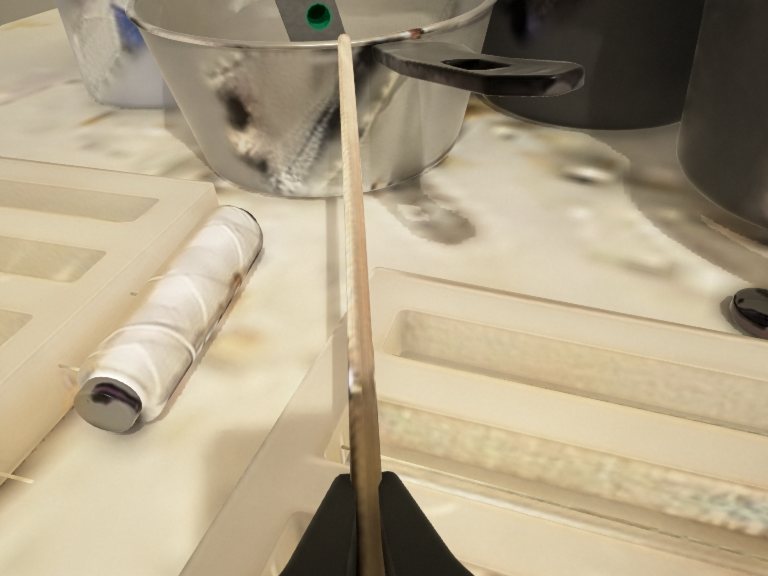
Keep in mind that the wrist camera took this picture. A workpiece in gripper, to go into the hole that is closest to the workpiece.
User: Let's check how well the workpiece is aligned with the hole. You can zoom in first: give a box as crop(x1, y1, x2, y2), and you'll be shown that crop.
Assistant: crop(290, 0, 390, 100)
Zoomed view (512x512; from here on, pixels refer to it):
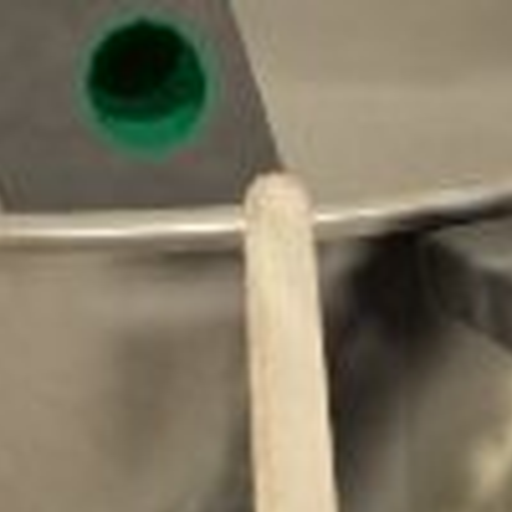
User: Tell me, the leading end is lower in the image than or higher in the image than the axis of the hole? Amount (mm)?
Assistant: 5.0 mm higher
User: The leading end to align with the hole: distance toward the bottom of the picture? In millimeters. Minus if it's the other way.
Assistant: +5.0
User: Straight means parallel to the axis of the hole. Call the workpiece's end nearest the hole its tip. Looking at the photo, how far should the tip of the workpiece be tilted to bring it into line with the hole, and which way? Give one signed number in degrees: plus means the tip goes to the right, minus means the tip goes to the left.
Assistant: -8°
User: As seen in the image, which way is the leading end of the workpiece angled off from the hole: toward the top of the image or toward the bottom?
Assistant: top
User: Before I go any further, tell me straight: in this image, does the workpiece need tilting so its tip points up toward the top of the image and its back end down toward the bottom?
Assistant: No
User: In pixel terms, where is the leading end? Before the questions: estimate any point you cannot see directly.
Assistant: (277, 203)
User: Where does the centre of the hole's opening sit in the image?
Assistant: (147, 85)
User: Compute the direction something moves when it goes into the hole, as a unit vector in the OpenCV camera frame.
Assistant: [-0.20, -0.58, 0.79]
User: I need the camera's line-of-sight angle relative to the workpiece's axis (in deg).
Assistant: 20
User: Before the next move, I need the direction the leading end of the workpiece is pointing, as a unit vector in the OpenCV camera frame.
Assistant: [-0.06, -0.65, 0.75]
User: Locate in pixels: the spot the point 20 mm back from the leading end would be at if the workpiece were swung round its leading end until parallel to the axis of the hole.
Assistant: (318, 281)
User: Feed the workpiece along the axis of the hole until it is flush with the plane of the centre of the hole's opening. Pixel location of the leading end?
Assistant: (181, 25)
